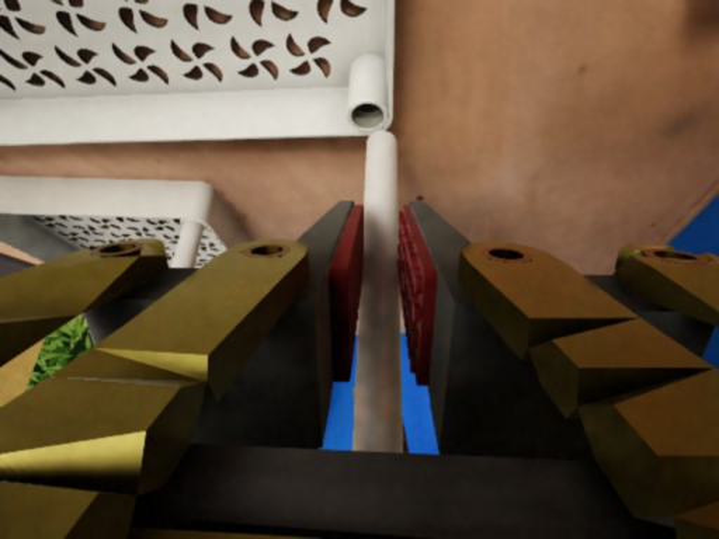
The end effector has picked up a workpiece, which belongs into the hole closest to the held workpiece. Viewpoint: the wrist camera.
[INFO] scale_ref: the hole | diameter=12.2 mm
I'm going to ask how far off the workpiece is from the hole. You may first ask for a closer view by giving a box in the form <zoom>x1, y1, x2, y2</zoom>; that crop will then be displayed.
<zoom>300, 80, 460, 240</zoom>
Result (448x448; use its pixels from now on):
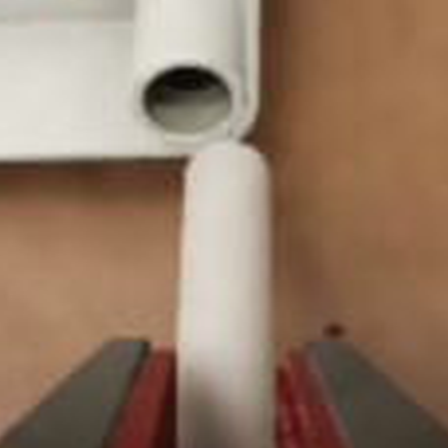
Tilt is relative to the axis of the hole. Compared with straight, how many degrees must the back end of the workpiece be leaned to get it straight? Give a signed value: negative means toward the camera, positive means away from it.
+9.0°
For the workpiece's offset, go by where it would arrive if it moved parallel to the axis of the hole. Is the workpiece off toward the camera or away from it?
away
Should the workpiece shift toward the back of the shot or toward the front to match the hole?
Toward the front
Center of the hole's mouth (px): [188, 104]
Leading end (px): [227, 176]
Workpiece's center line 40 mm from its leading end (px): [224, 389]
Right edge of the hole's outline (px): [233, 104]
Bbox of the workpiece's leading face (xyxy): [185, 140, 268, 209]
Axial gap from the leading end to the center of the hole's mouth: 0.0037 m
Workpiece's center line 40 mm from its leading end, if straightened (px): [223, 417]
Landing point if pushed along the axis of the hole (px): [227, 156]
